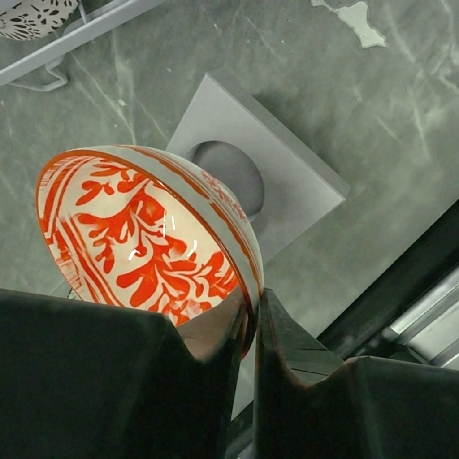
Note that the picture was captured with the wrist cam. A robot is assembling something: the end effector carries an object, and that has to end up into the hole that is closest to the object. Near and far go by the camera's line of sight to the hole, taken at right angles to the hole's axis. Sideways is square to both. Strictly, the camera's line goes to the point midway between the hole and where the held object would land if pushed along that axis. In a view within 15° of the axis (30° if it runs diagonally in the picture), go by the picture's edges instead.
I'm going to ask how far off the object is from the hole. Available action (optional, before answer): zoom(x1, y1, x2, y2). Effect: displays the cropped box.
zoom(60, 70, 300, 310)
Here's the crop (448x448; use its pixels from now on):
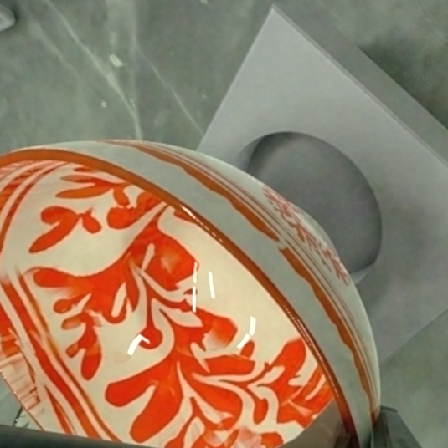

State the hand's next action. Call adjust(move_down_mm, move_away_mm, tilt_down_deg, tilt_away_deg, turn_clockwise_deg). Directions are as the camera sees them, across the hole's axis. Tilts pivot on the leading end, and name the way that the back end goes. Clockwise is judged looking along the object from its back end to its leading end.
adjust(-5.6, -12.4, 1, -3, 0)
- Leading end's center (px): [276, 264]
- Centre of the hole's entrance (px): [299, 218]
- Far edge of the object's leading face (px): [238, 298]
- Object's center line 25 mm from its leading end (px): [230, 305]
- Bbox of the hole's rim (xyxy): [225, 131, 381, 293]
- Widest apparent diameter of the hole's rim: 176 px
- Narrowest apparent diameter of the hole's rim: 141 px
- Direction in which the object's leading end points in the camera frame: [0.47, -0.51, 0.73]
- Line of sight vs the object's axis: 44°
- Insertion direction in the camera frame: [0.43, -0.50, 0.76]
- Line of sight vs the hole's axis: 37°
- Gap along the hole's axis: 8 mm
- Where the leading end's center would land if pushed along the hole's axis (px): [288, 252]
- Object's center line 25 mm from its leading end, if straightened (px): [233, 305]
